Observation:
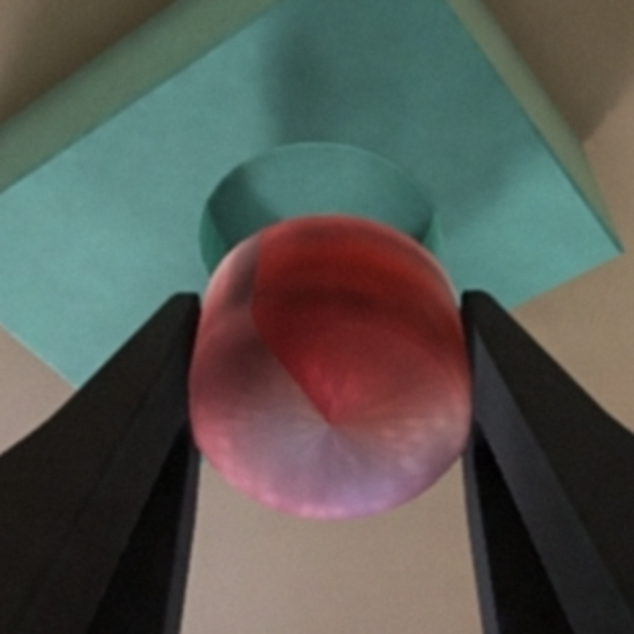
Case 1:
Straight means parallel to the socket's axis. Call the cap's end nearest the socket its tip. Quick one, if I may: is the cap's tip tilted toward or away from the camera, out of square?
Away
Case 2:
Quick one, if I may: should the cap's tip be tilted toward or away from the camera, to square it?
Toward
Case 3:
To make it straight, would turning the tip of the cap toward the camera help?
Yes
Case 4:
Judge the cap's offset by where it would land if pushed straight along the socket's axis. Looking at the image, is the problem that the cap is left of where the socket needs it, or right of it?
It's right of it.
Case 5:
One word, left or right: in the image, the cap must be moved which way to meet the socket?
left
